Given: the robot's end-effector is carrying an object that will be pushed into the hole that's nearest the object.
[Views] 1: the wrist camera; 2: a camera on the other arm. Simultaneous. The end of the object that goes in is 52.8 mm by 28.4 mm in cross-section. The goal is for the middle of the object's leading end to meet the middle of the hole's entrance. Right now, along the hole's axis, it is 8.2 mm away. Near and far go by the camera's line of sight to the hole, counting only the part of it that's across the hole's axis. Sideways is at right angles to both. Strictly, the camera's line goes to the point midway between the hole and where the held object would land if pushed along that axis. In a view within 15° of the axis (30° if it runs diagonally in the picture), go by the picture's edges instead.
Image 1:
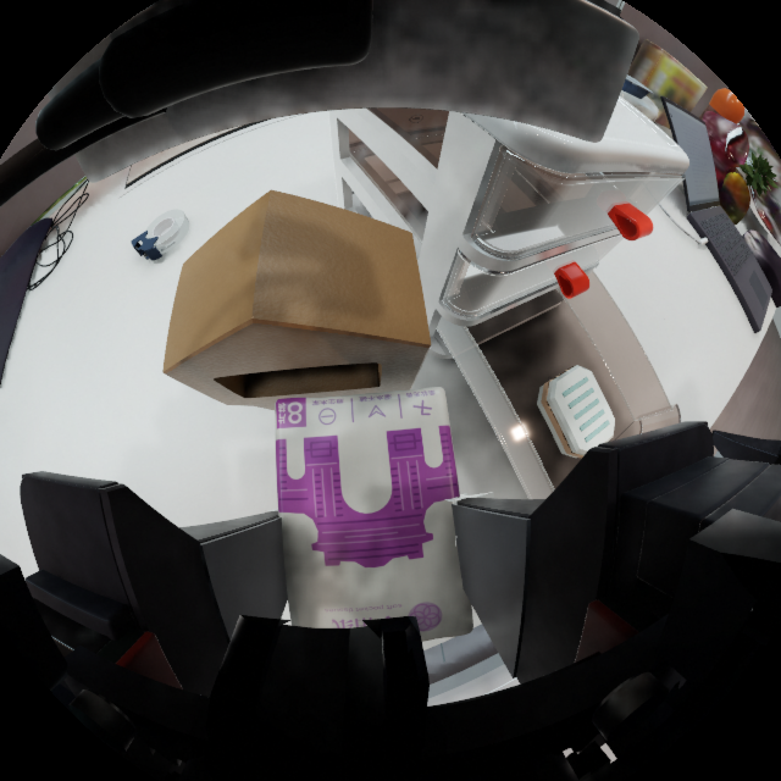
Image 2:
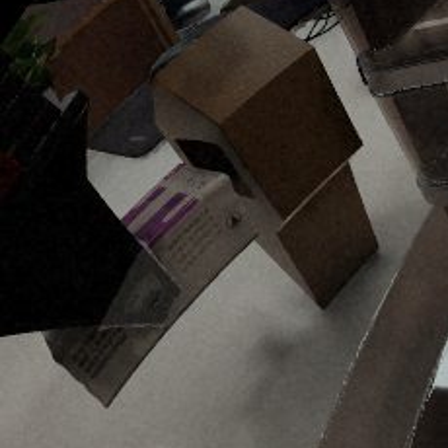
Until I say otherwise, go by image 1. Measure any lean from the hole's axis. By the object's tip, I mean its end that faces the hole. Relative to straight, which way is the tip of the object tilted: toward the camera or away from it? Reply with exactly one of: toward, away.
away

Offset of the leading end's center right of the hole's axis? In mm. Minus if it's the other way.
19.5

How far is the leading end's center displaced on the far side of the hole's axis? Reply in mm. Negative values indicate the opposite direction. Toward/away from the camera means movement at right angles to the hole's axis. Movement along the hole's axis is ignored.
1.0

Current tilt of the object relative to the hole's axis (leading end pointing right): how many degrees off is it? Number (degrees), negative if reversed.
0.5

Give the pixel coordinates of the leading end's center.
(360, 404)

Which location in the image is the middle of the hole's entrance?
(301, 382)

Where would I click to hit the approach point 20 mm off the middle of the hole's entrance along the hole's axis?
(303, 442)

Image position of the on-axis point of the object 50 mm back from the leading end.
(375, 556)

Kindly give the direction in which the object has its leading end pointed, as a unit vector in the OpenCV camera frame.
[-0.10, -0.94, 0.33]

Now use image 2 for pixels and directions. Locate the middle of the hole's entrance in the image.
(212, 166)

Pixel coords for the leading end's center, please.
(218, 194)

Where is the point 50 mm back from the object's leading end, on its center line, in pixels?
(115, 299)

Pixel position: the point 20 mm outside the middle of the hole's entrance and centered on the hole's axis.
(174, 207)

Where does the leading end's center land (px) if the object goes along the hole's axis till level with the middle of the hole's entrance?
(234, 177)

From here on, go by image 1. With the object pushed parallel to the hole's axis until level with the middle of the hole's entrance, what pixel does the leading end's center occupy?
(358, 380)
